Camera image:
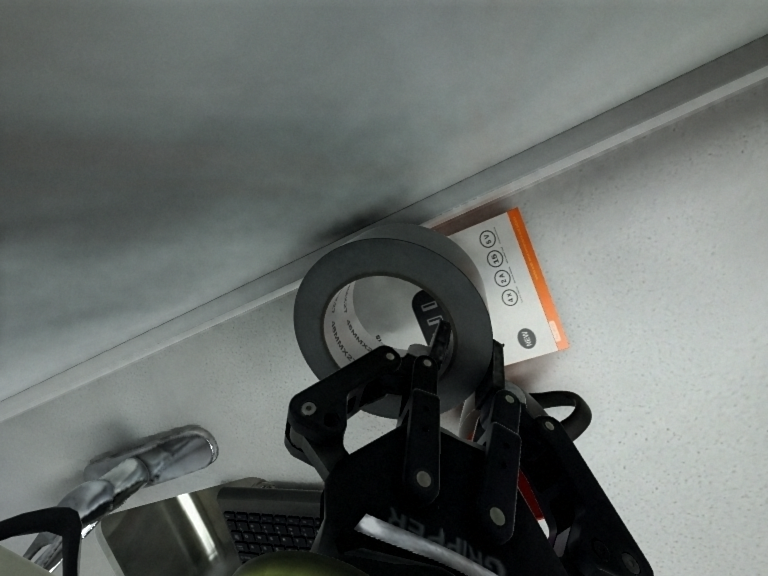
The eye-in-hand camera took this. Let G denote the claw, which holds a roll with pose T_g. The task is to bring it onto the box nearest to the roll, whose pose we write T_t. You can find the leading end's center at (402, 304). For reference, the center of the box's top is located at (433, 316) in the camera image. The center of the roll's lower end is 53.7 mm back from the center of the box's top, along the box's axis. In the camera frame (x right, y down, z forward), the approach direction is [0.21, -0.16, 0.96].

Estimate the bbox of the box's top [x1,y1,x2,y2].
[315, 206, 570, 405]

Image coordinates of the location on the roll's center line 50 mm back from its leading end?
(385, 338)

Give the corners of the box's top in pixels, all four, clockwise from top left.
(315, 289), (518, 206), (570, 348), (364, 405)

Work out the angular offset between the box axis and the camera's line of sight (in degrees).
15°

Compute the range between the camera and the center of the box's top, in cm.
27.4 cm

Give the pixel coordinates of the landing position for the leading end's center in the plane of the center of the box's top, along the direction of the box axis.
(411, 291)

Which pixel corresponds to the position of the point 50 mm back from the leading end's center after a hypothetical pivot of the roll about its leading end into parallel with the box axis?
(388, 322)

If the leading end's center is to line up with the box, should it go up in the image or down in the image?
Down

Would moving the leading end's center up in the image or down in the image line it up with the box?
Down

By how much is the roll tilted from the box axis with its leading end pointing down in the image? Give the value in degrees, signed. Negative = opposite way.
-11

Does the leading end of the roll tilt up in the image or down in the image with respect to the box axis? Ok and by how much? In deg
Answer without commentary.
Up, 11°

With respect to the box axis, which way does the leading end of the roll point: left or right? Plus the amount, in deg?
Right, 2°

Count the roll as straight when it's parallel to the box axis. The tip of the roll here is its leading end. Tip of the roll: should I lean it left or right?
Left.
